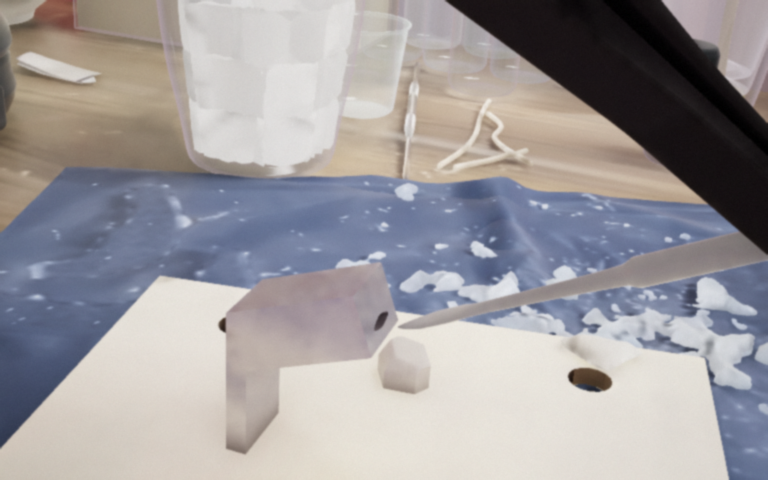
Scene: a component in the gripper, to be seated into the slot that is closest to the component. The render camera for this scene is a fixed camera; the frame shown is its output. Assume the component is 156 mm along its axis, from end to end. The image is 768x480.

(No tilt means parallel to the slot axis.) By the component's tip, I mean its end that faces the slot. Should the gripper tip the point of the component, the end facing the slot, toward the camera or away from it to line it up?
Toward the camera
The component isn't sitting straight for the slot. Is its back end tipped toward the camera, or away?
Toward
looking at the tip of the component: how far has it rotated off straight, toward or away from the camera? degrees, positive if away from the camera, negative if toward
+13°
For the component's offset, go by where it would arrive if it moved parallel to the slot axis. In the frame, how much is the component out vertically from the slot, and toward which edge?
1.6 mm, toward the bottom edge
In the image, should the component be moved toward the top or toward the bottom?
Top
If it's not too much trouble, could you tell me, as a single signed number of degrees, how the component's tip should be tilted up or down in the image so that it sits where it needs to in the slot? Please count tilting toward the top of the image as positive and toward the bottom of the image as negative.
+5°
